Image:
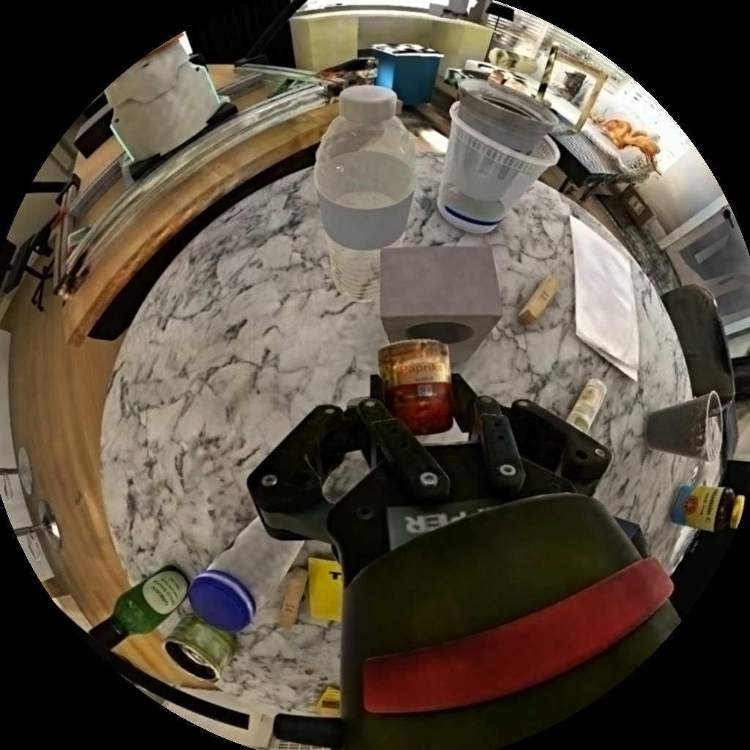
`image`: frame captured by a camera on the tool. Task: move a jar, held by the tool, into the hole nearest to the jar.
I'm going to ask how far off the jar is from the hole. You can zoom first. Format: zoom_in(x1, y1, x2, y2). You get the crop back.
zoom_in(320, 260, 540, 480)
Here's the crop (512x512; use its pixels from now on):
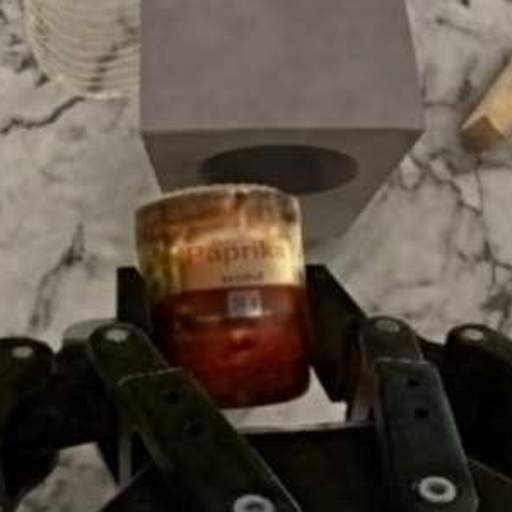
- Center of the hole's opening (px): [276, 174]
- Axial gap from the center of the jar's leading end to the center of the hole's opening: 7 mm
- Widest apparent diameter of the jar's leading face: 142 px
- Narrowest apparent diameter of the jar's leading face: 33 px

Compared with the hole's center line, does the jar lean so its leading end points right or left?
Left
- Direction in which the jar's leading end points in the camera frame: [-0.07, -0.99, 0.13]

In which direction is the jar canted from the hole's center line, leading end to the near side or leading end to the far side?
Near side
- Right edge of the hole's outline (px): [360, 173]
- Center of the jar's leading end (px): [214, 199]
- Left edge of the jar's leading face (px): [143, 207]
